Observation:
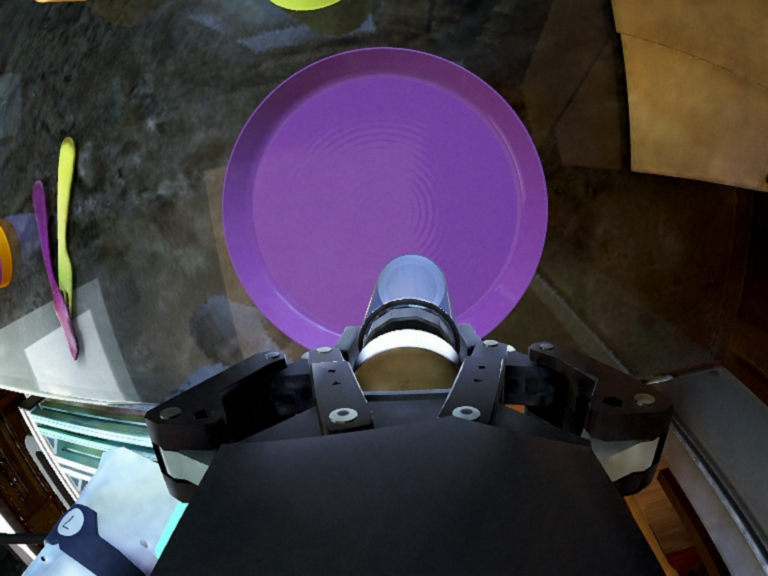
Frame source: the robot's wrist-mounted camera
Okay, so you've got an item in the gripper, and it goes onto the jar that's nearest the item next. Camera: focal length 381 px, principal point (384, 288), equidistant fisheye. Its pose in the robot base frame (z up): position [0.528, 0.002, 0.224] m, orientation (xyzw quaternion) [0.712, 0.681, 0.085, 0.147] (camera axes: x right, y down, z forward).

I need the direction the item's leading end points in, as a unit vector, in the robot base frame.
[0.00, -0.02, -1.00]
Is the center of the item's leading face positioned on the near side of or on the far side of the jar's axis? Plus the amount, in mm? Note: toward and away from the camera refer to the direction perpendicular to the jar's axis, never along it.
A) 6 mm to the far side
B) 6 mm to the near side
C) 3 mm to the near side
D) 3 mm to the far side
A
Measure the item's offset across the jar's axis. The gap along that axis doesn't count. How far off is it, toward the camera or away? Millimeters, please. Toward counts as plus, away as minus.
-6 mm
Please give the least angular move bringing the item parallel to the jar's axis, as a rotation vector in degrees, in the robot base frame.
[1, 0, 0]
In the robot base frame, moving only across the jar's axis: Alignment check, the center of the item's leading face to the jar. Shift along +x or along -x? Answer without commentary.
-x
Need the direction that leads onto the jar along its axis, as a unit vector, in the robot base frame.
[0.00, 0.00, -1.00]
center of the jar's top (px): (408, 359)
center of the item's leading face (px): (408, 379)
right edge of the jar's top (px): (455, 360)
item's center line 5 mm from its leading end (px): (408, 386)
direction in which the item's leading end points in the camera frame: [0.06, -0.33, 0.94]
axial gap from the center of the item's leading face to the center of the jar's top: 6 mm
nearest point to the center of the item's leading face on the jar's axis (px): (408, 367)
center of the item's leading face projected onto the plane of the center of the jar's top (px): (408, 370)
